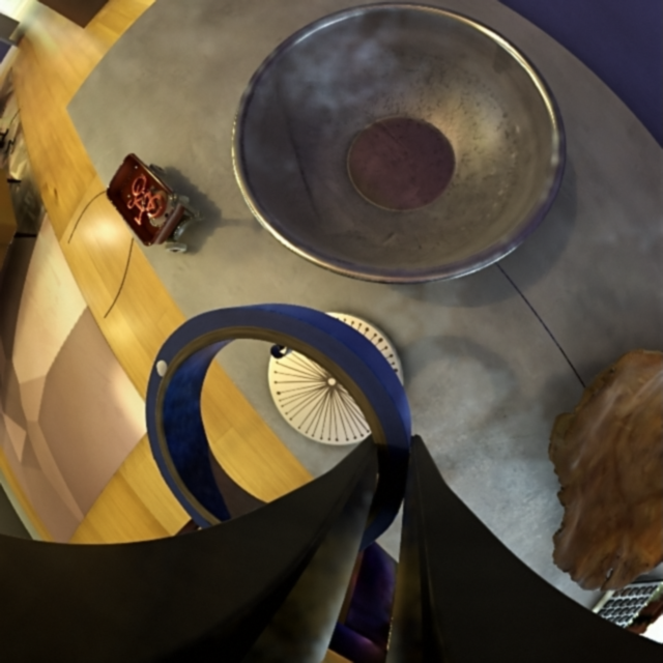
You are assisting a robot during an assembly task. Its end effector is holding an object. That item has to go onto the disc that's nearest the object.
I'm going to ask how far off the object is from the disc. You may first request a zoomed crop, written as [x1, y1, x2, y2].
[90, 170, 490, 570]
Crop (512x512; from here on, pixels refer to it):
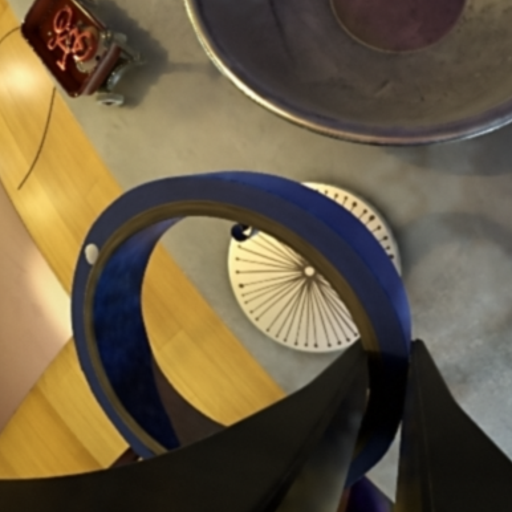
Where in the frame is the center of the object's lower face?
(245, 333)
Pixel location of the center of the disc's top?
(309, 271)
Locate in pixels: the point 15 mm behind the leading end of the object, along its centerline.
(224, 355)
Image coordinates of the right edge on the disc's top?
(400, 275)
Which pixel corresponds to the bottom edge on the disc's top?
(309, 353)
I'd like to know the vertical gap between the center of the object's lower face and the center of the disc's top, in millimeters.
124.4
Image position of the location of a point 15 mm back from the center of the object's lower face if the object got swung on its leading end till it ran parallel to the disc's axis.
(224, 353)
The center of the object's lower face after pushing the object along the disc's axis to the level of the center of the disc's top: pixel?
(330, 253)
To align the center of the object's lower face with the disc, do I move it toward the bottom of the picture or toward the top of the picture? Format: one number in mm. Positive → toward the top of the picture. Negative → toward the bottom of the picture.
-11.3
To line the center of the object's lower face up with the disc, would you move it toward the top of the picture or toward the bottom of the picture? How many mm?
11.3 mm down
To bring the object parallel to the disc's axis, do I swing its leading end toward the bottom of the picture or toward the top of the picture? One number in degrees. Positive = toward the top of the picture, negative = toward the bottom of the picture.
-2
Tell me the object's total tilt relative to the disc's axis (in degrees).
2
